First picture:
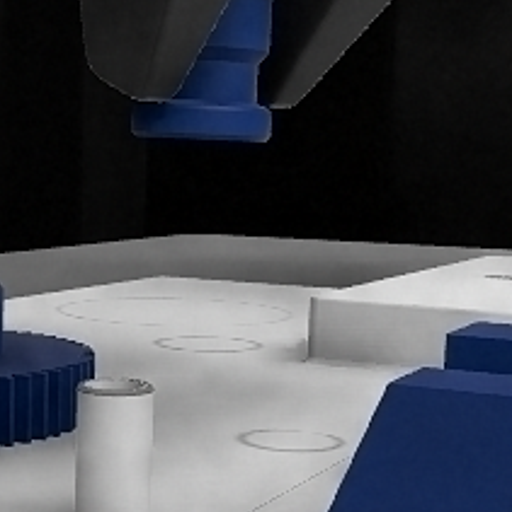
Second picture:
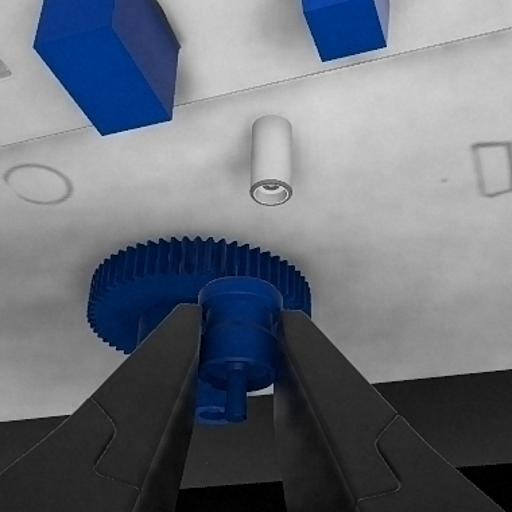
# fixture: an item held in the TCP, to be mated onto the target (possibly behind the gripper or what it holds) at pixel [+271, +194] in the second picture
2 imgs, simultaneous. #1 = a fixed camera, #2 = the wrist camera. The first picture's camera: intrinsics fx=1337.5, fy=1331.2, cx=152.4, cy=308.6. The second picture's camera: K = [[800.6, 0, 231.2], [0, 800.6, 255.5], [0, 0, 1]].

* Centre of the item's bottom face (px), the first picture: (200, 139)
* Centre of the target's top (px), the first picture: (115, 384)
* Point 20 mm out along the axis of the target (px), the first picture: (119, 199)
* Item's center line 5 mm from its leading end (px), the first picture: (202, 90)
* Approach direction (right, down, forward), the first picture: [-0.02, 0.99, 0.12]
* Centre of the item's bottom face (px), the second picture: (240, 296)
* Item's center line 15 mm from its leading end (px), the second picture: (237, 376)
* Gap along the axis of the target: 26.6 mm
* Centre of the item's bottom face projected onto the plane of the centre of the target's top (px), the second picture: (244, 173)
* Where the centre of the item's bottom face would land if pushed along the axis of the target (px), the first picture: (193, 388)
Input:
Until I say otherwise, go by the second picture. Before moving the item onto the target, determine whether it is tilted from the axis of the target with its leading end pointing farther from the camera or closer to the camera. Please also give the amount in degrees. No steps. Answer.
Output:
1° farther
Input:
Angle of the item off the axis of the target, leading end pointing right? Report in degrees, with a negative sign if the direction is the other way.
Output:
0
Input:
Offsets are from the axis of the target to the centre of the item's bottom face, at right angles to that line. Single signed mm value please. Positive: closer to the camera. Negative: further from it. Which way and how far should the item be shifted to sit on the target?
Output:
-6.7
